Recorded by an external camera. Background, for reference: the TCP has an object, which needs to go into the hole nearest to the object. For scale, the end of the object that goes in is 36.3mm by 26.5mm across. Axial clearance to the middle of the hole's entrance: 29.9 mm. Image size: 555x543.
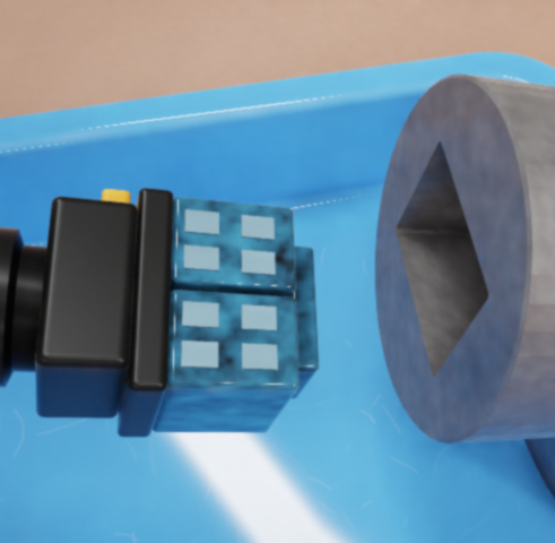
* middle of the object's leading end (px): (306, 323)
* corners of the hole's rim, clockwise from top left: (440, 138), (489, 295), (433, 378), (395, 229)
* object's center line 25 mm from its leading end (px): (166, 315)
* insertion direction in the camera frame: [0.91, 0.03, 0.41]
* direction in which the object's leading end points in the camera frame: [0.92, 0.08, 0.37]
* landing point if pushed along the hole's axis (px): (451, 324)
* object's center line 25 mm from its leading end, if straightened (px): (166, 323)

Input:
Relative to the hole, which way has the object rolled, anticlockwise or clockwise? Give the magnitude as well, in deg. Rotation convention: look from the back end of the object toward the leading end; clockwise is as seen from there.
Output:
clockwise, 10 deg

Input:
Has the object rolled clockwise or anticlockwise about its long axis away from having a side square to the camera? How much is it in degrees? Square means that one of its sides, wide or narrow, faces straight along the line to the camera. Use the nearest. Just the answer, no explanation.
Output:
anticlockwise, 24 deg

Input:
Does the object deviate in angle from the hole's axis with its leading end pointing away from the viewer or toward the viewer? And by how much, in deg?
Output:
toward, 2 deg

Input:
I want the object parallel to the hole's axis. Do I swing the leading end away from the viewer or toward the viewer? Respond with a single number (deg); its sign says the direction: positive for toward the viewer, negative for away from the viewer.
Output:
-2

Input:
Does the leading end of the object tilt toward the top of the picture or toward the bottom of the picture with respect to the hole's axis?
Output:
down

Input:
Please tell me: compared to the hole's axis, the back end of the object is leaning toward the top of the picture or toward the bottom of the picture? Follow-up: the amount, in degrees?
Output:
up, 3 deg

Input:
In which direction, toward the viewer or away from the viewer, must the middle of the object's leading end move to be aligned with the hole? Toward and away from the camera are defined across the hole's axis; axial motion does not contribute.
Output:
away

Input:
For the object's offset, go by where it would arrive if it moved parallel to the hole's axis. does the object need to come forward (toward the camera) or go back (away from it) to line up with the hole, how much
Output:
back, 7.5 mm
